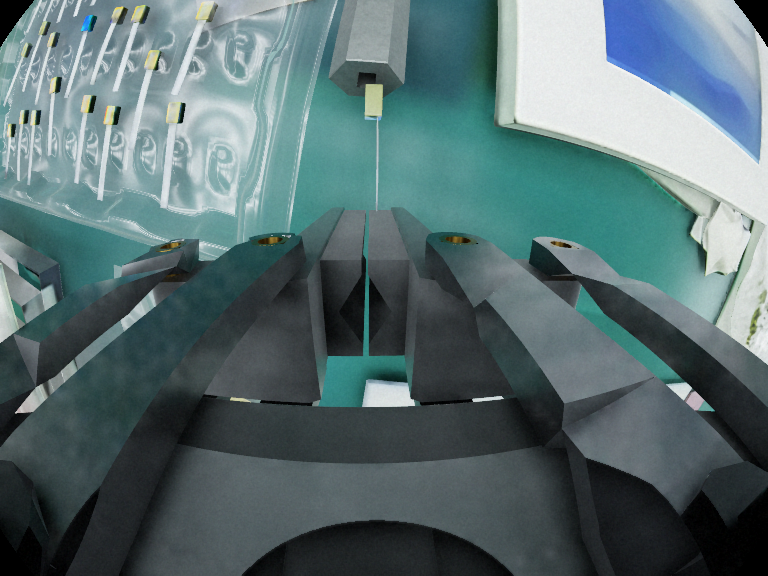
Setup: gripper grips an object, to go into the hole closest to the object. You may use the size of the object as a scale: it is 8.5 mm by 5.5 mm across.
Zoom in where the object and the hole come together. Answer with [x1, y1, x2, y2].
[320, 50, 460, 190]
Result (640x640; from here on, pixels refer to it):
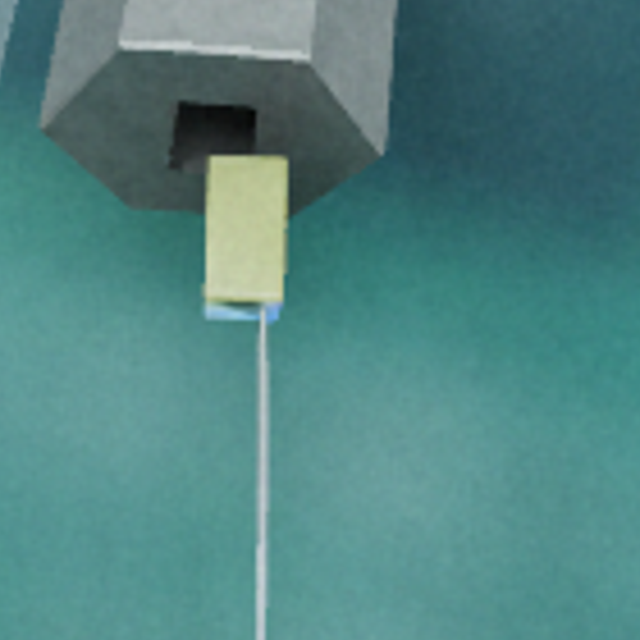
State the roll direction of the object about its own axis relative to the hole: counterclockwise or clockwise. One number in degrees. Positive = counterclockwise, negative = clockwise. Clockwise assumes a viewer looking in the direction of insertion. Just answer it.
-1
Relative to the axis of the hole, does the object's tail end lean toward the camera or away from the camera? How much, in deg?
Away, 19 degrees
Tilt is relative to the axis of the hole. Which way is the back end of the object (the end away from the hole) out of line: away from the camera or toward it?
Away from the camera
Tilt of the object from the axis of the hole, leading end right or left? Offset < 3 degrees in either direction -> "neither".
Left
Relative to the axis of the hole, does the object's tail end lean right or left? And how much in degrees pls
Right, 5 degrees
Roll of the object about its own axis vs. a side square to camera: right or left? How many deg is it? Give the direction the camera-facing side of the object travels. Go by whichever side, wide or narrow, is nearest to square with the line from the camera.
Right, 1 degree
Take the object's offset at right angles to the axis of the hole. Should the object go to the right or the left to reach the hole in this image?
The left
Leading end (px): [246, 167]
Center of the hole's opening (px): [210, 139]
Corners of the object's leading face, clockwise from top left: [209, 151], [287, 153], [280, 182], [208, 180]
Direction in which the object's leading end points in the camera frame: [0.03, -0.93, -0.36]
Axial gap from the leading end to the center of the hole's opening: 1.3 mm
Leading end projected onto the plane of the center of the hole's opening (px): [248, 153]
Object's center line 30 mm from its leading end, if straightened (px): [206, 531]
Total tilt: 19 degrees
